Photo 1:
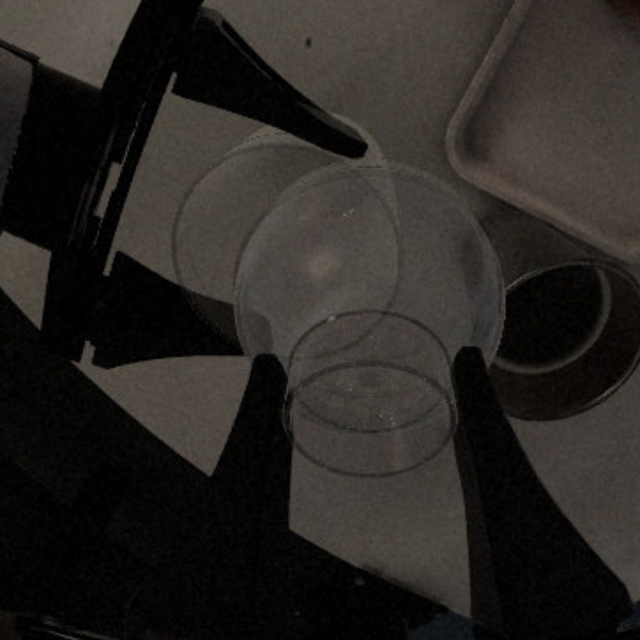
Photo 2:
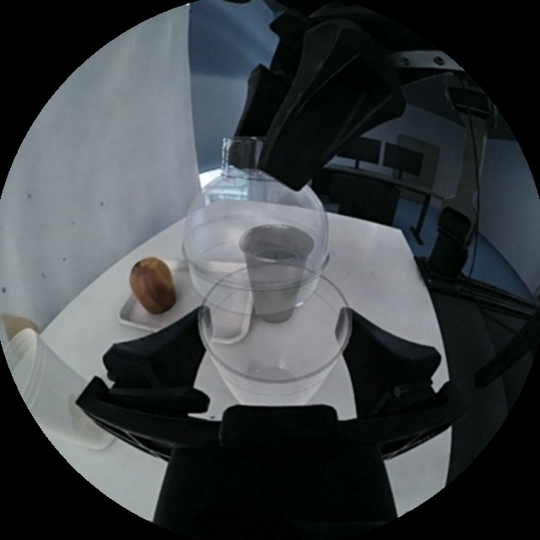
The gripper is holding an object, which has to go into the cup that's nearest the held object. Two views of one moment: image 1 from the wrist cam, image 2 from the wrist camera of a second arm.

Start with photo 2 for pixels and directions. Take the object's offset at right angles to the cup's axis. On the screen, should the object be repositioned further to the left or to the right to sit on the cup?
It should be repositioned further to the right.
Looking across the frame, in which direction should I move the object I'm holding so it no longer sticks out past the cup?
To the right.
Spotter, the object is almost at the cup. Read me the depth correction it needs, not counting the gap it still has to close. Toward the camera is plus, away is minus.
+28.6 mm
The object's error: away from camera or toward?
Away from the camera.
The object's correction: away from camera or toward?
Toward the camera.
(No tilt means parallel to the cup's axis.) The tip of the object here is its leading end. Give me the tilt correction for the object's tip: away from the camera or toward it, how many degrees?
Away from the camera, 2°
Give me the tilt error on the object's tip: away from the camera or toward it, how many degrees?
Toward the camera, 2°
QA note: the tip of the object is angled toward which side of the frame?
Left
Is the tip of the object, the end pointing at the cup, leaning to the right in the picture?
No
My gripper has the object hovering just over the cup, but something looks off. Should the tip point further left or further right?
Further right.
